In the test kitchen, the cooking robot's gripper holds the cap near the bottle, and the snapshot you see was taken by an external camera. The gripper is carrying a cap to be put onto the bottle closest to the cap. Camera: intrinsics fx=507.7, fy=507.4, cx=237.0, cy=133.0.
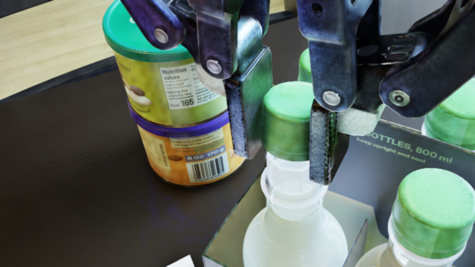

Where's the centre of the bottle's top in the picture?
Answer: (294, 150)
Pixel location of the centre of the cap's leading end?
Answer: (295, 138)
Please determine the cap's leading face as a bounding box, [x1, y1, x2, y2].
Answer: [260, 117, 331, 162]
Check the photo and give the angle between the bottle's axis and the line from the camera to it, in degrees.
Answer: 42°
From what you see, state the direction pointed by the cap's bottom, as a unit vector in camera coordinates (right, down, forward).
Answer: [0.02, 0.78, 0.62]
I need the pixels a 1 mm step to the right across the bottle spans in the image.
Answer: 2.7
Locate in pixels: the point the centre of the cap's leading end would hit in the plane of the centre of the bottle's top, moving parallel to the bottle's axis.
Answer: (295, 144)
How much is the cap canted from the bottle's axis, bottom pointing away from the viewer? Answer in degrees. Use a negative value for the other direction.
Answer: -8
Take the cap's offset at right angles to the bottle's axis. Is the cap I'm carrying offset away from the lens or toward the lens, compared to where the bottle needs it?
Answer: It's offset away from the lens.
